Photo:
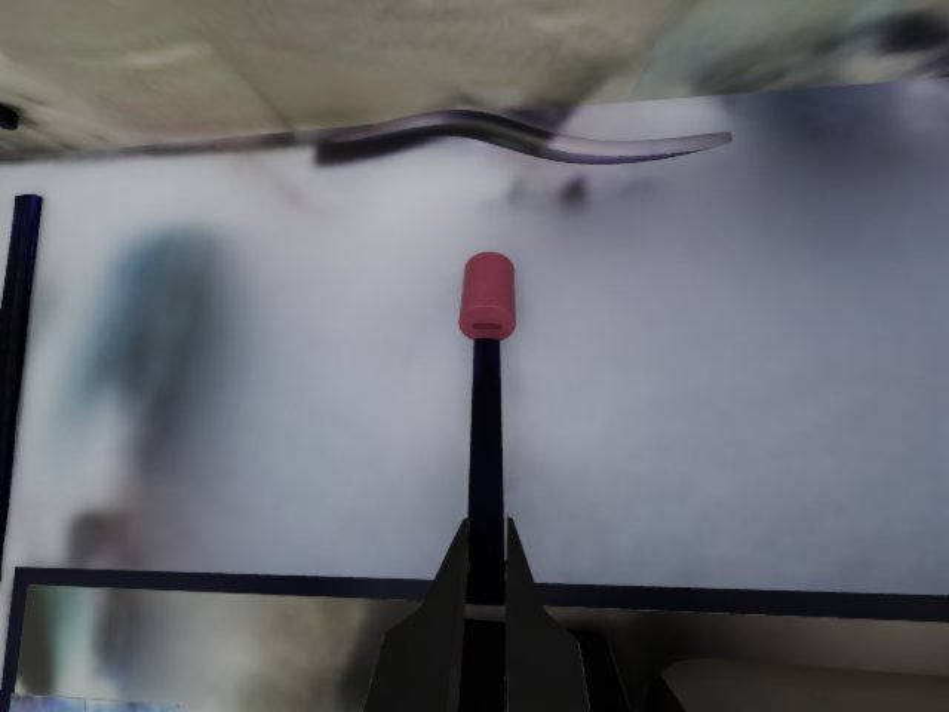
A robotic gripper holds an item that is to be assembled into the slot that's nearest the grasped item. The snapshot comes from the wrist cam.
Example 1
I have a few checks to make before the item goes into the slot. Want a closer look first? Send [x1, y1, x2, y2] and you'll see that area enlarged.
[420, 300, 570, 450]
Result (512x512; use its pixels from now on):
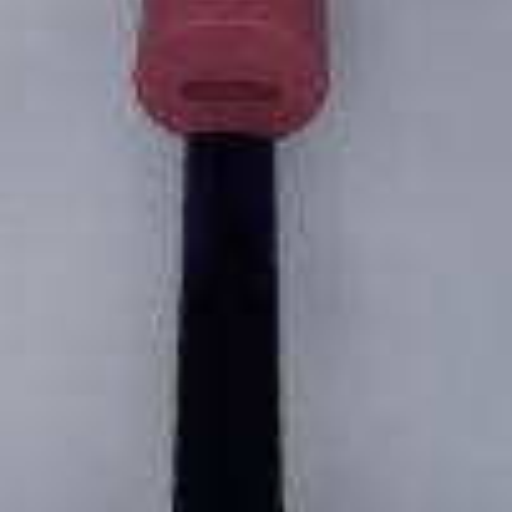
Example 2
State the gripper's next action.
Move the item 2.8 mm towards the camera. Then slide it straight in.
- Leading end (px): (230, 136)
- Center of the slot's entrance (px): (230, 90)
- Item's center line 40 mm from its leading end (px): (230, 466)
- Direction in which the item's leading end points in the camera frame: [0.02, -0.81, 0.58]
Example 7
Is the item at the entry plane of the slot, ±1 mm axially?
No
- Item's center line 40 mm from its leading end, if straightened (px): (216, 467)
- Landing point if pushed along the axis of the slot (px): (231, 105)
